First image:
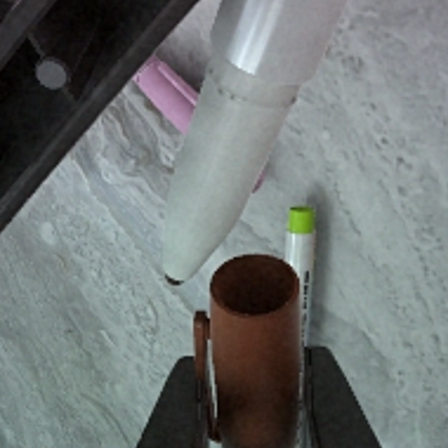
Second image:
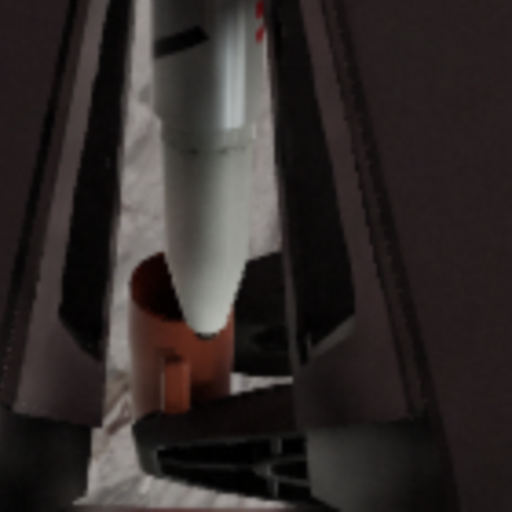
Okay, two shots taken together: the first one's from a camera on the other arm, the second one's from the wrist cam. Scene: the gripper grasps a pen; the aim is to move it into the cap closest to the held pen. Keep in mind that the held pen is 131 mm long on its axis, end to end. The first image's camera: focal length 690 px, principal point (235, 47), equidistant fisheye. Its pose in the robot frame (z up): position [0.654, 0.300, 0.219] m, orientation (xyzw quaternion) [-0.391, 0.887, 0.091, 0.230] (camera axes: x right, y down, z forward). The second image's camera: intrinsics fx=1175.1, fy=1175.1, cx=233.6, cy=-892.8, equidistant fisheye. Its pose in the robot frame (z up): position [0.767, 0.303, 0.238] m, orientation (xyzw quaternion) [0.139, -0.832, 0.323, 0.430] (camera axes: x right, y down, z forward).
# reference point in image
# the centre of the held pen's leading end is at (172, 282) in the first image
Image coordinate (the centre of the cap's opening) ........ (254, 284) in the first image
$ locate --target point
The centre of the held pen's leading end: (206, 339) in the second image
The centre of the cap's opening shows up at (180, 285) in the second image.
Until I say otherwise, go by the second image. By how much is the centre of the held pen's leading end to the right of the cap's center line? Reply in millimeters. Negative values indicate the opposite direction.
+2.7

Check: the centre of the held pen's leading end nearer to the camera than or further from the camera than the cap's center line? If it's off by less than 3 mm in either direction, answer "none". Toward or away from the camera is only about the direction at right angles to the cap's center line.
Nearer

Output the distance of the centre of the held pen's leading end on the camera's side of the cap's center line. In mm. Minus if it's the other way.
+9.2

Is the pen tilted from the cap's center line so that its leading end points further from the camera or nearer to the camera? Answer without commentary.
Nearer

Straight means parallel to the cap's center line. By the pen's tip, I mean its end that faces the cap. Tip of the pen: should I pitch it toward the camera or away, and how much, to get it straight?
Away, 19.7°
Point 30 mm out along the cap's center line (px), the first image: (248, 63)
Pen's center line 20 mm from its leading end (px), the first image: (224, 151)
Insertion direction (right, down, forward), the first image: [0.03, 0.88, 0.47]
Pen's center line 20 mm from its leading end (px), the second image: (206, 200)
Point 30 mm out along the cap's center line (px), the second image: (178, 134)
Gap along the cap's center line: 2.9 mm
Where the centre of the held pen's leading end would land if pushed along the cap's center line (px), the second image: (206, 350)
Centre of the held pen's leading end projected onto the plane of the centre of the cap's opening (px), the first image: (175, 299)

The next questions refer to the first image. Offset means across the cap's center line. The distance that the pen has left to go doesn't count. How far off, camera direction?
1.5 mm too close to the camera.

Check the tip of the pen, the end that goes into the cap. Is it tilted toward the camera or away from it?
Away from it
